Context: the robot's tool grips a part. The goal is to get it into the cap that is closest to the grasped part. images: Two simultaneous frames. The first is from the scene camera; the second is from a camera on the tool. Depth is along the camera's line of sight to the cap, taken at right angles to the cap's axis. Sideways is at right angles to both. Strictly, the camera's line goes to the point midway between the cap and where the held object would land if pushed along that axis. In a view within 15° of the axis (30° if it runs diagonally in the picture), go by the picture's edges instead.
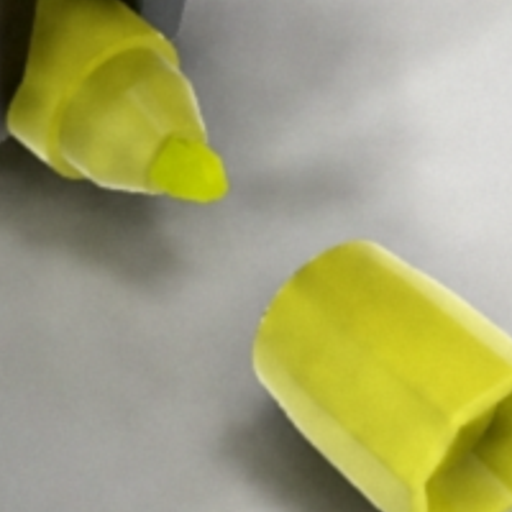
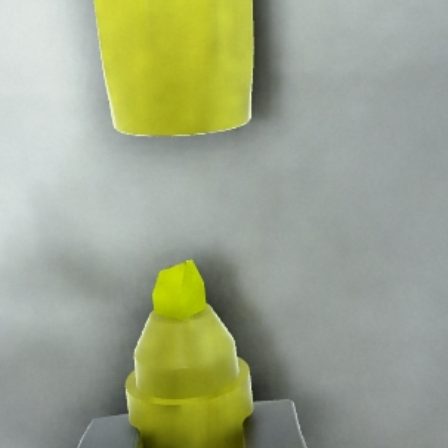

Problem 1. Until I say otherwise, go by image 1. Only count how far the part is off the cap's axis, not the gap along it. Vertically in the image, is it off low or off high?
High

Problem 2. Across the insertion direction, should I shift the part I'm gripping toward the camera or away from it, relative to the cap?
I should shift it toward the camera.

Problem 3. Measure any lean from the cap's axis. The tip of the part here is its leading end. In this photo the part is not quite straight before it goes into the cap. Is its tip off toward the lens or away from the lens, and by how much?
Away from the lens, 2°
